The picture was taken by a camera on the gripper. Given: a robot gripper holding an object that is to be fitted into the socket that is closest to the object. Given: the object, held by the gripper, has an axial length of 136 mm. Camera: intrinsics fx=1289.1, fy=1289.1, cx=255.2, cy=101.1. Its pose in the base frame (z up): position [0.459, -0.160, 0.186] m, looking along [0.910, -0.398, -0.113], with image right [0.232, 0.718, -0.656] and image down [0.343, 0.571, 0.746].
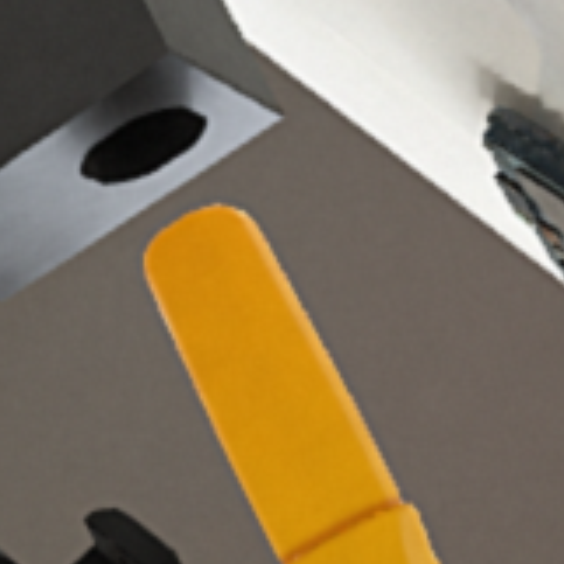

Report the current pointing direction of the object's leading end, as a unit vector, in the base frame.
[-0.01, -0.94, -0.35]
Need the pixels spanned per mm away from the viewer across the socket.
4.5
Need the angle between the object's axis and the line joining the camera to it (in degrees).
70
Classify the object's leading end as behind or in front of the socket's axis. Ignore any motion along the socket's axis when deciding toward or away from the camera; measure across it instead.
behind
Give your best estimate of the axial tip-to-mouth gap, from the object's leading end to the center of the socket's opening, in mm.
7.4
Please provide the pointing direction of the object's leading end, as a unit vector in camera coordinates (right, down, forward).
[-0.44, -0.80, 0.40]
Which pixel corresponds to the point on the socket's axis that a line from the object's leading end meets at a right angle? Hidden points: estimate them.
[176, 214]
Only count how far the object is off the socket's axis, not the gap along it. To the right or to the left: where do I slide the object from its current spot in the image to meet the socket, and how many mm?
To the left, 0.6 mm
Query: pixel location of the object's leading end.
[189, 228]
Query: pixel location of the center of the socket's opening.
[144, 146]
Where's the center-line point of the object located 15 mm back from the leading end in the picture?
[261, 370]
